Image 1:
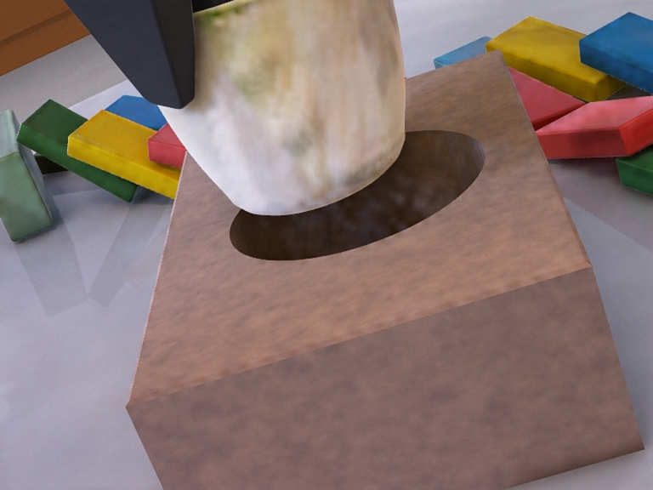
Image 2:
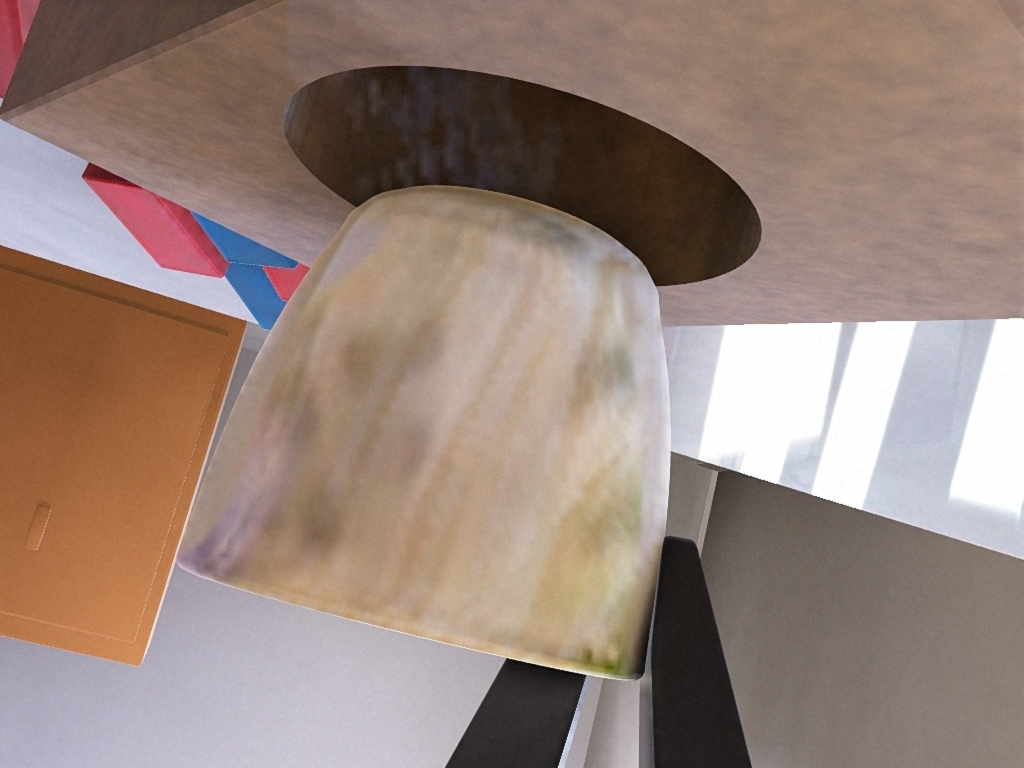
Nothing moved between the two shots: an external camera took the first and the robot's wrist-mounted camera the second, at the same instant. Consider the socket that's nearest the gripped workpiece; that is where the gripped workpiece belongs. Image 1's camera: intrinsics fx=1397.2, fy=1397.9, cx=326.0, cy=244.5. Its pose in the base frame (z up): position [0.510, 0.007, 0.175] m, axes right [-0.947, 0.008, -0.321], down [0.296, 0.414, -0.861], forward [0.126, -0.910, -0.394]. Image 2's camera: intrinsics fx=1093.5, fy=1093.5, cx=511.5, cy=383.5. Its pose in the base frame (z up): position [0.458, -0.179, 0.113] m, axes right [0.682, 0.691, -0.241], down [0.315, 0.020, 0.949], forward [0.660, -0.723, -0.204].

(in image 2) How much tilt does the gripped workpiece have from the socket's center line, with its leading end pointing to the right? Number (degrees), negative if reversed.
0
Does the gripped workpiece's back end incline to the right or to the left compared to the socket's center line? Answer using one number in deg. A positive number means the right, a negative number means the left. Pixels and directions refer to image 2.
0
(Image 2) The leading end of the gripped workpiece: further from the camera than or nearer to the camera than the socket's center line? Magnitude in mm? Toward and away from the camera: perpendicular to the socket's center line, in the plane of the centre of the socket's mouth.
further, 10.5 mm
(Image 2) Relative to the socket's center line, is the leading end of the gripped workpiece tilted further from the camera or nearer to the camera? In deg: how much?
nearer, 1°
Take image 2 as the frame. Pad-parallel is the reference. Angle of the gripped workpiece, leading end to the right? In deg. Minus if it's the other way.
+4
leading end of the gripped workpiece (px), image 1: (322, 179)
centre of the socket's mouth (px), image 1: (355, 191)
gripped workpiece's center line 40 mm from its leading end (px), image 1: (259, 13)
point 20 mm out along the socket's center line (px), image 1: (325, 108)
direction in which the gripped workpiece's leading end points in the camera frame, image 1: [0.33, 0.86, 0.38]
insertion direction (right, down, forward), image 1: [0.32, 0.86, 0.39]
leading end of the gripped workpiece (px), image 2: (509, 238)
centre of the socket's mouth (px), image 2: (519, 196)
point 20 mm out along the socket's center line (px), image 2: (478, 351)
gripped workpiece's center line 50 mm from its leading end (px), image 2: (410, 620)
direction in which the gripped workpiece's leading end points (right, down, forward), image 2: [0.24, -0.95, 0.19]
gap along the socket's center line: 1.9 mm
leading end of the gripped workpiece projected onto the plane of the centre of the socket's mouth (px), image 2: (512, 225)
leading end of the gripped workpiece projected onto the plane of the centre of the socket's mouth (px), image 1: (325, 187)
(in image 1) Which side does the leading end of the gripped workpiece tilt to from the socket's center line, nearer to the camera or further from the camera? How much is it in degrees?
nearer, 1°
